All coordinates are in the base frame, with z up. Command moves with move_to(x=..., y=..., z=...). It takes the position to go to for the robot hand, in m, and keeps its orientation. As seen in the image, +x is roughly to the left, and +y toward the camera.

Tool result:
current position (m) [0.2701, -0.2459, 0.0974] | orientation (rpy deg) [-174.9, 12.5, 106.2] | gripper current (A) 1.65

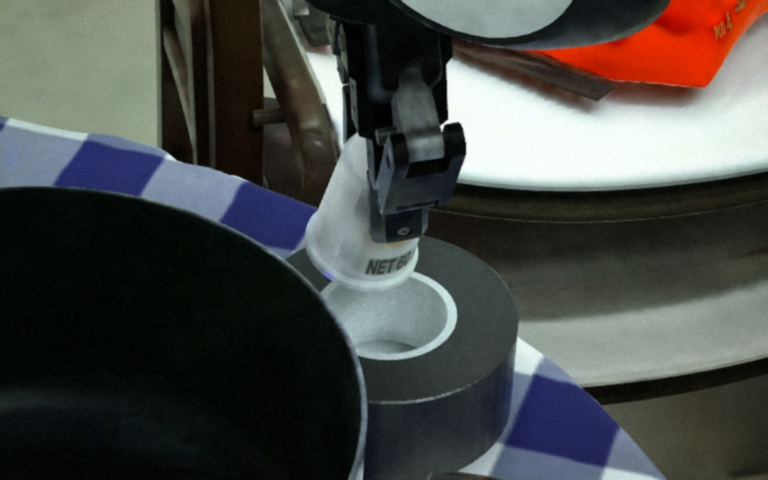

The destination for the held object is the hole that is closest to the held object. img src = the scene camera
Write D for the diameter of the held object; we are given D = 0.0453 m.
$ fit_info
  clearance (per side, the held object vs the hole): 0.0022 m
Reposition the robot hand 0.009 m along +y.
move_to(x=0.2701, y=-0.2369, z=0.0974)
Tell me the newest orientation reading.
[-174.9, 12.5, 106.2]
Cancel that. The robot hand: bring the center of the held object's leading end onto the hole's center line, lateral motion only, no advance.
move_to(x=0.2590, y=-0.2412, z=0.0974)
